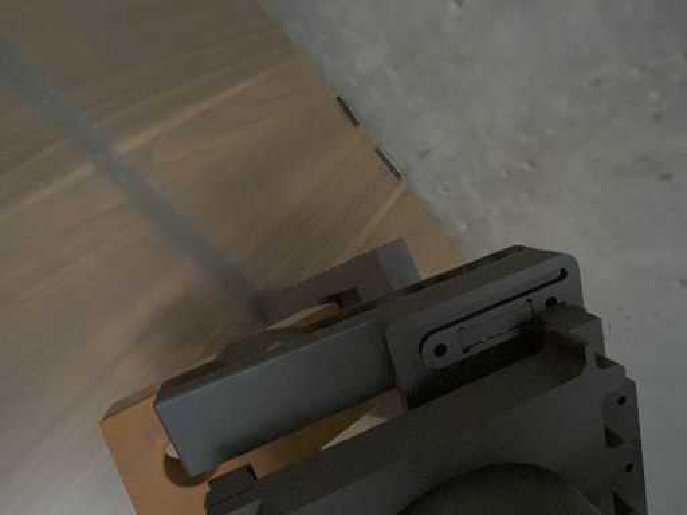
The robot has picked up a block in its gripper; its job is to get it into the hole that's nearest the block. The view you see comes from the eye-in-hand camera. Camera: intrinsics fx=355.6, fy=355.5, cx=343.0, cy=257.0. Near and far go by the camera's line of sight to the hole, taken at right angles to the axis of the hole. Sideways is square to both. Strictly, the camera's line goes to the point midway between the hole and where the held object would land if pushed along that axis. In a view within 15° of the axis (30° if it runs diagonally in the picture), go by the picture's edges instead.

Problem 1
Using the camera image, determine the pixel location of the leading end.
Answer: (340, 352)

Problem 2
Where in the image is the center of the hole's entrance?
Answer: (355, 340)

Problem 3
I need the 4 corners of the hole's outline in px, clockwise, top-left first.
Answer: (316, 299), (355, 286), (401, 387), (355, 385)

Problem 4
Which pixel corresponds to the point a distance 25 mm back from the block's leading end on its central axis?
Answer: (300, 376)

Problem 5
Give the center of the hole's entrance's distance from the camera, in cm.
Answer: 19.7 cm

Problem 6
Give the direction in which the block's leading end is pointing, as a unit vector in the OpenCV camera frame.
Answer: [0.79, -0.34, 0.52]

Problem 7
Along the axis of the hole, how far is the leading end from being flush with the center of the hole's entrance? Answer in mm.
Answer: 9 mm

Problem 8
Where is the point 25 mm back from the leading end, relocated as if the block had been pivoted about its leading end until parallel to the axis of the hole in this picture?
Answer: (303, 377)

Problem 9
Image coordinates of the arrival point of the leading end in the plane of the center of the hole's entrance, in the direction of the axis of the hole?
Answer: (353, 343)

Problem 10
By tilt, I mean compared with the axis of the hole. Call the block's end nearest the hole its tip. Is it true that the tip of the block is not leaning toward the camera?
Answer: No

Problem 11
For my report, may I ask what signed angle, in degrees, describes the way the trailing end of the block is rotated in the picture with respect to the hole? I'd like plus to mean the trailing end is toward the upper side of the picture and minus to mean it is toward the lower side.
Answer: +2.5°

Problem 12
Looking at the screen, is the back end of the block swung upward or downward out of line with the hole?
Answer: upward

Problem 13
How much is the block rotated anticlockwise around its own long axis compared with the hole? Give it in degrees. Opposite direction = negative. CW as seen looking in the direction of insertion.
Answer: -0.3

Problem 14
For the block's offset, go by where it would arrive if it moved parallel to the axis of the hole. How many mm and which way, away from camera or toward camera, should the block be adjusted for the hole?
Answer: 4 mm toward the camera.
